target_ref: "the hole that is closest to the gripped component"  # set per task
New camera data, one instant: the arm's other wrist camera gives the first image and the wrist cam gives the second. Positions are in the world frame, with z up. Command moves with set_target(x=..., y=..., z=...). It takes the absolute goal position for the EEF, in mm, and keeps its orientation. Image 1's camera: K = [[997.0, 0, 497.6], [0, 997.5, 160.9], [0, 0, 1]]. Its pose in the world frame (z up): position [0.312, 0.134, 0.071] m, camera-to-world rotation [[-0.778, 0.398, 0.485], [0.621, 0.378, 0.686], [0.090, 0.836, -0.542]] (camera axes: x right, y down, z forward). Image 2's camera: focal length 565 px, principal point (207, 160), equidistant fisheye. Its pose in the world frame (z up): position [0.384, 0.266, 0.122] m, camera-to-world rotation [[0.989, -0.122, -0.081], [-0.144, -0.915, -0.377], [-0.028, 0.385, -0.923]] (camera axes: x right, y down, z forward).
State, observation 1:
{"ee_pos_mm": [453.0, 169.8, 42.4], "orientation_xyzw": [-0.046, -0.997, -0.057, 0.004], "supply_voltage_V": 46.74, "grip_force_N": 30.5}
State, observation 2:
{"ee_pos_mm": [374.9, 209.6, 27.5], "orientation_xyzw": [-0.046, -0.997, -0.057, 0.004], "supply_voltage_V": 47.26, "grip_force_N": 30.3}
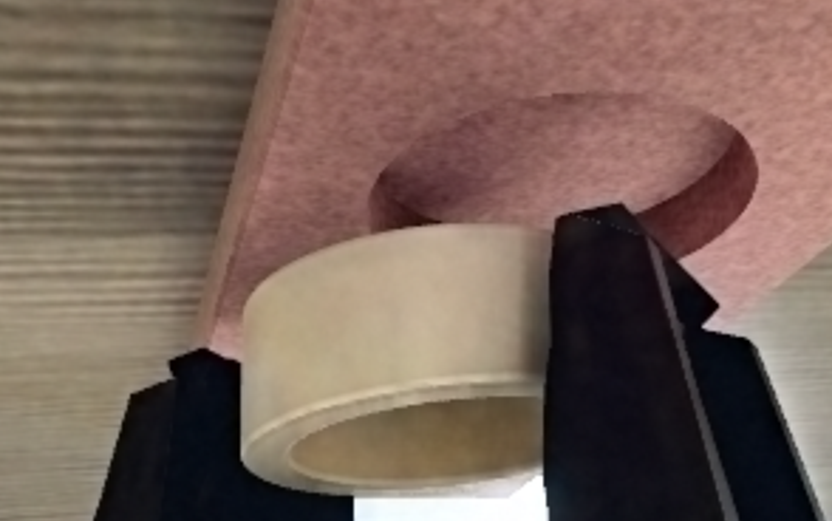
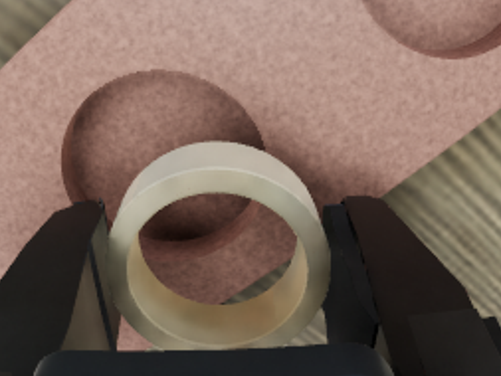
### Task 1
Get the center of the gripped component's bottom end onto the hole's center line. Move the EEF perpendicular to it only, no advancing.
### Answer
set_target(x=364.3, y=220.0, z=27.5)

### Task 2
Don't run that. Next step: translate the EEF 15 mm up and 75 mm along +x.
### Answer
set_target(x=449.9, y=209.6, z=42.5)

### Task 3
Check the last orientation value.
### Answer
[-0.046, -0.997, -0.057, 0.004]
